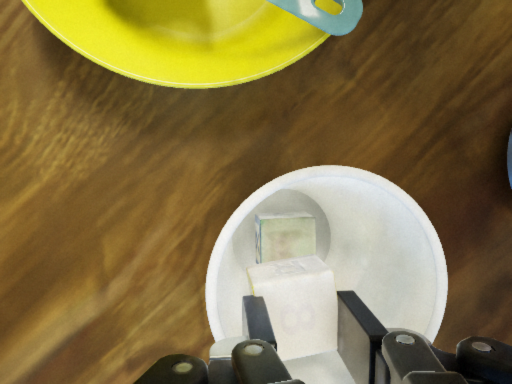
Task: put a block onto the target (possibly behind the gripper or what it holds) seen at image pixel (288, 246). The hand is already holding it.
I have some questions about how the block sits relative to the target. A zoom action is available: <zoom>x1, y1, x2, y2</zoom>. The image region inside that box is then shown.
<zoom>160, 184, 360, 384</zoom>
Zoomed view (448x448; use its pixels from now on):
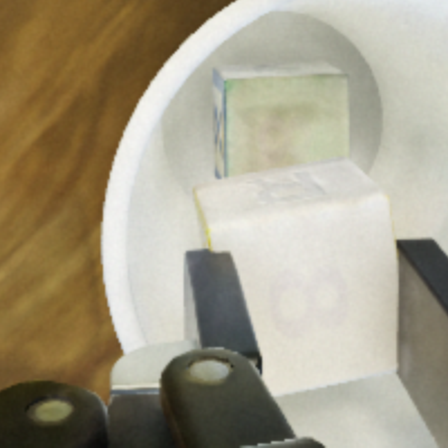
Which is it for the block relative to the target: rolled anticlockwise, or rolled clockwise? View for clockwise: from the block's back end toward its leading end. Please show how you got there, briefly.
Across its leading end, its midline runs from (203, 259) to (359, 230)
Matched to the target, that would run from (202, 249) to (360, 240)
So it's rolled about 8° anticlockwise
Final answer: anticlockwise
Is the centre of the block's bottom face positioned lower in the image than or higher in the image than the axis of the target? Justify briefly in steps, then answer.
Leading end at (282, 245), target at (288, 138)
Gap along the axis ≈ 52.5 mm
Pushed straight on, it lands at (244, 179)
Its miss has a component of 39.5 px toward the bottom of the picture
Scale that way ≈ 4.2 px/mm
Offset = 39.5 / 4.2 = 9.4 mm
Final answer: lower
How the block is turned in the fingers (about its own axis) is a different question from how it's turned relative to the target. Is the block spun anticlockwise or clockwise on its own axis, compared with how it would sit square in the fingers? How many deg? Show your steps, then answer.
Across its leading end, its midline runs from (203, 259) to (359, 230)
Square in the fingers, that would run from (202, 248) to (360, 241)
So it's rolled about 8° anticlockwise
Final answer: anticlockwise, 8 deg
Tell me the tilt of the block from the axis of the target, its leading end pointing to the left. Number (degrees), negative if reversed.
0
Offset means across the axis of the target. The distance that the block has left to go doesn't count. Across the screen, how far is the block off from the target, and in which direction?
10.5 mm to the left
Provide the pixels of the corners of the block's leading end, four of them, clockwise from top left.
(191, 182), (347, 153), (370, 305), (216, 335)
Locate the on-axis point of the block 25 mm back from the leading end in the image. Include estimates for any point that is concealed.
(308, 292)
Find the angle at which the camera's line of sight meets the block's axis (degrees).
20 deg
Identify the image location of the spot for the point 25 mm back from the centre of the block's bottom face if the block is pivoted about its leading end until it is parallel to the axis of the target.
(308, 290)
